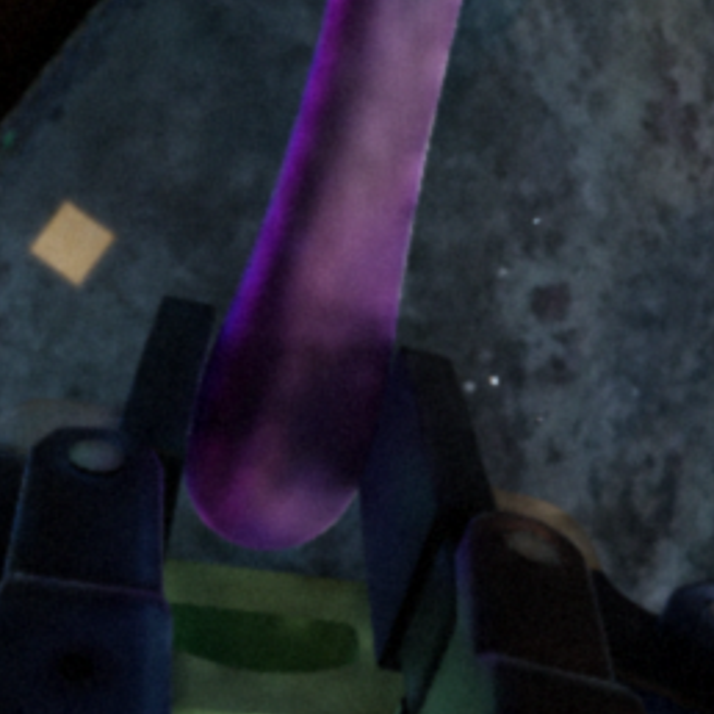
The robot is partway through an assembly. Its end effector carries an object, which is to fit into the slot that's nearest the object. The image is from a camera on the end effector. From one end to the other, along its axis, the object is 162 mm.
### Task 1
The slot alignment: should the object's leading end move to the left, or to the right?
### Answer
right

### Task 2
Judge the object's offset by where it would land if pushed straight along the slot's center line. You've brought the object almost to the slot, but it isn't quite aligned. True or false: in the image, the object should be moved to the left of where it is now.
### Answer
False

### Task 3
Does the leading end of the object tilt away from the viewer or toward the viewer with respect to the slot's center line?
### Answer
away

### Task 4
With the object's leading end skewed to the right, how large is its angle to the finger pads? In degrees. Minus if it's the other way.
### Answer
+2

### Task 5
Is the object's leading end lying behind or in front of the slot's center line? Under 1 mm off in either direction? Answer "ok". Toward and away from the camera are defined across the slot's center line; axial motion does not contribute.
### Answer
behind

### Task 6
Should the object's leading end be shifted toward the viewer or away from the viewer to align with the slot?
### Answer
toward

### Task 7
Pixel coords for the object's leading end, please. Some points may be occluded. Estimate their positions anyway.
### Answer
(260, 534)

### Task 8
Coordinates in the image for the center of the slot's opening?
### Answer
(263, 641)

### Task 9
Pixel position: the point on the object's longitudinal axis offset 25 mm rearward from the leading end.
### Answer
(295, 389)

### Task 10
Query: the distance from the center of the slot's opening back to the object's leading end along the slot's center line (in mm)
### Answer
17

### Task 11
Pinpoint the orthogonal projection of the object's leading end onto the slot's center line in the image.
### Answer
(289, 547)

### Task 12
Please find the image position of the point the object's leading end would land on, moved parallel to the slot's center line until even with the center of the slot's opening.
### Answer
(237, 628)

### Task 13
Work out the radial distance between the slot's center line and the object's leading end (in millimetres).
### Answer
4
